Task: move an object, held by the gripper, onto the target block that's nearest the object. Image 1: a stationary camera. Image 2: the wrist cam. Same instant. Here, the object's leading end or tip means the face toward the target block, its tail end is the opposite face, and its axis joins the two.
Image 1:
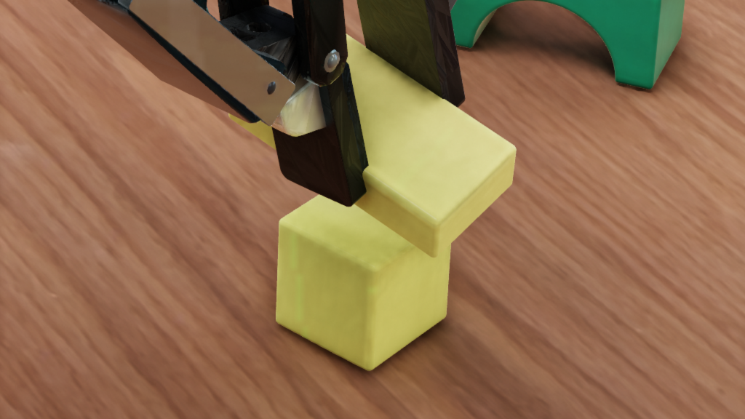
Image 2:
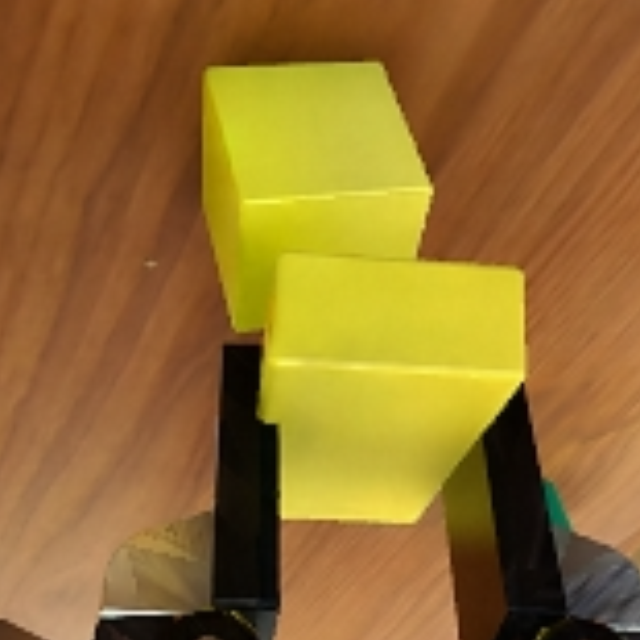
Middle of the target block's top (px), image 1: [366, 216]
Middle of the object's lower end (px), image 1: [369, 151]
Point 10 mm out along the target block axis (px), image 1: [368, 180]
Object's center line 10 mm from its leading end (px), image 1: [372, 123]
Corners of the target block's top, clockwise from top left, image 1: [276, 217], [357, 165], [456, 215], [375, 270]
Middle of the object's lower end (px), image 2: [362, 361]
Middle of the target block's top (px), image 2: [330, 266]
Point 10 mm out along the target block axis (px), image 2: [347, 318]
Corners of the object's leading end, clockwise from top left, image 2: [277, 244], [525, 263], [418, 439], [248, 430]
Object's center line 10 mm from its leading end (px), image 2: [362, 429]
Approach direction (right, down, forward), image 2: [-0.26, -0.79, 0.56]
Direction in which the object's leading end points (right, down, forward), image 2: [-0.01, -0.90, 0.43]
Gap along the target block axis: 18 mm
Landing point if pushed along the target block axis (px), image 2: [331, 266]
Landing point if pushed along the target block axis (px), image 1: [366, 216]
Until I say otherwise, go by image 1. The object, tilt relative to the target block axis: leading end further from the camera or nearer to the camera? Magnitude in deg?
Further, 17.5°
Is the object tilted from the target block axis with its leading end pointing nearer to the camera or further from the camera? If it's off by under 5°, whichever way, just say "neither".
Further
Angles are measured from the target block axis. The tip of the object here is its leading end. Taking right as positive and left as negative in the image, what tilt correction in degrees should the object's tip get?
1.5°
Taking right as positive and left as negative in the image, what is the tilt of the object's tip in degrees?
-1.5°
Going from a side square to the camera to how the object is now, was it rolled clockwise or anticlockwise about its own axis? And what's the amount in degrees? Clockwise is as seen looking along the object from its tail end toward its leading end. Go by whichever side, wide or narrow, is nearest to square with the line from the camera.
Clockwise, 35.4°
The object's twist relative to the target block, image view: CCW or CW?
CCW
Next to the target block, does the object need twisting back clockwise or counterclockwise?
clockwise
